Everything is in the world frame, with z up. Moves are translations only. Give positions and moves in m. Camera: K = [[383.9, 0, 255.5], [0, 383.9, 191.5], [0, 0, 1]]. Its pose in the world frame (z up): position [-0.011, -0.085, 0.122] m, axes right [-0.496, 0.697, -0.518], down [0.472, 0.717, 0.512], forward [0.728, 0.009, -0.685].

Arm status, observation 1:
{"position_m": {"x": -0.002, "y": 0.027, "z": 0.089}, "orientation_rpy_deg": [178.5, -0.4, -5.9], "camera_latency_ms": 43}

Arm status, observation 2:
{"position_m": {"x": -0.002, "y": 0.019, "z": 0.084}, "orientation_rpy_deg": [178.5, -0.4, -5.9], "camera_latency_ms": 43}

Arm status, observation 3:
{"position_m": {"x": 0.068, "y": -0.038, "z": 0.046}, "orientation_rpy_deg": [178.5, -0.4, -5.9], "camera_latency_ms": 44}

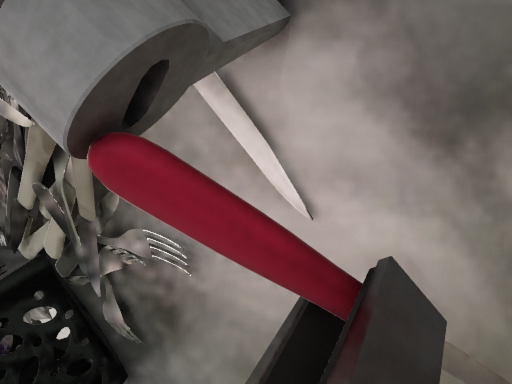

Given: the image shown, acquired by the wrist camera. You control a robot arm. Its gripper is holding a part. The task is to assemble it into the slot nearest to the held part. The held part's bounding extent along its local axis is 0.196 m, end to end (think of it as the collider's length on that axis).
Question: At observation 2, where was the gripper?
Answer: {"x": -0.002, "y": 0.019, "z": 0.084}

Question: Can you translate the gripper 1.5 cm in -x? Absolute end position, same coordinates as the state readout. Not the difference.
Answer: {"x": 0.053, "y": -0.038, "z": 0.046}

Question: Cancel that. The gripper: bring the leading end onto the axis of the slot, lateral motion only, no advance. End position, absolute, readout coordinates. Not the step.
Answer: {"x": 0.061, "y": -0.038, "z": 0.032}

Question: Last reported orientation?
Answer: [178.5, -0.4, -5.9]
